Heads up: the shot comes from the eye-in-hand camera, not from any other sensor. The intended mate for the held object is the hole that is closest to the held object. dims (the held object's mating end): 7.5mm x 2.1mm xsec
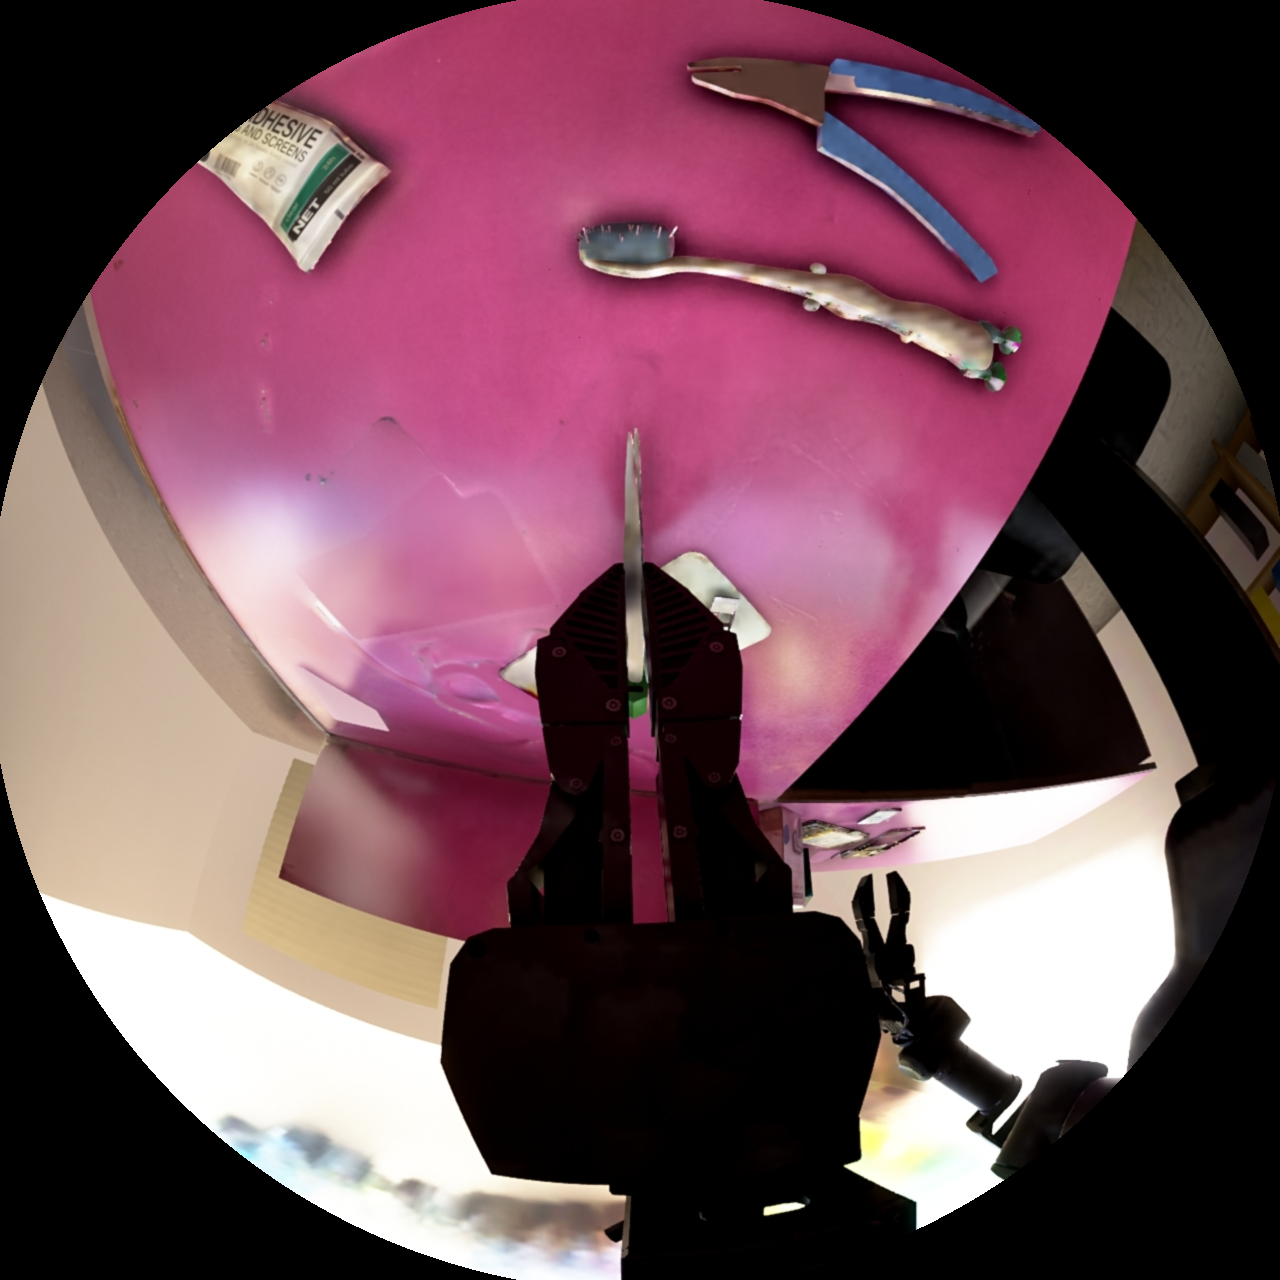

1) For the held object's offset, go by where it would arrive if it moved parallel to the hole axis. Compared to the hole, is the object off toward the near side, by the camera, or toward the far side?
Toward the far side, 4.1 mm.
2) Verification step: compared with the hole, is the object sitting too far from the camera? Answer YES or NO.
YES
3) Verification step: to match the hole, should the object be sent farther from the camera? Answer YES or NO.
NO
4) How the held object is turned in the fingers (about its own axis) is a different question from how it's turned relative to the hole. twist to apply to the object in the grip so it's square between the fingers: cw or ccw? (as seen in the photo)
ccw
